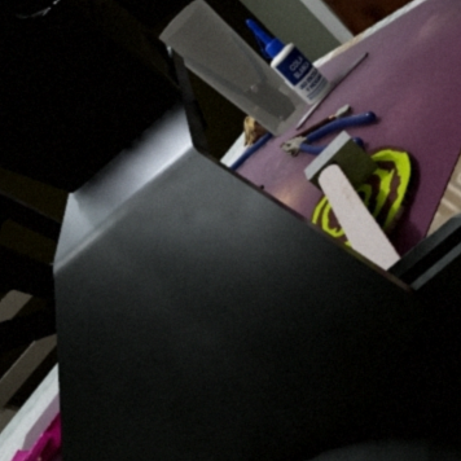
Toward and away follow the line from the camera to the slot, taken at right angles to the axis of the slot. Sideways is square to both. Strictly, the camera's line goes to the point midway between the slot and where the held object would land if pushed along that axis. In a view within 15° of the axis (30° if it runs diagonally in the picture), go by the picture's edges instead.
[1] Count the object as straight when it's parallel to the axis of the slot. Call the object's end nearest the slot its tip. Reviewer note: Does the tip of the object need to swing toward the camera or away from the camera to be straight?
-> The tip needs to swing 7° away from the camera.

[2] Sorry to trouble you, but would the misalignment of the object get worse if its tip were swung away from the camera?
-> No

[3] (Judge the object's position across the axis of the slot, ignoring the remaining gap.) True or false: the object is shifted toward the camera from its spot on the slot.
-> True
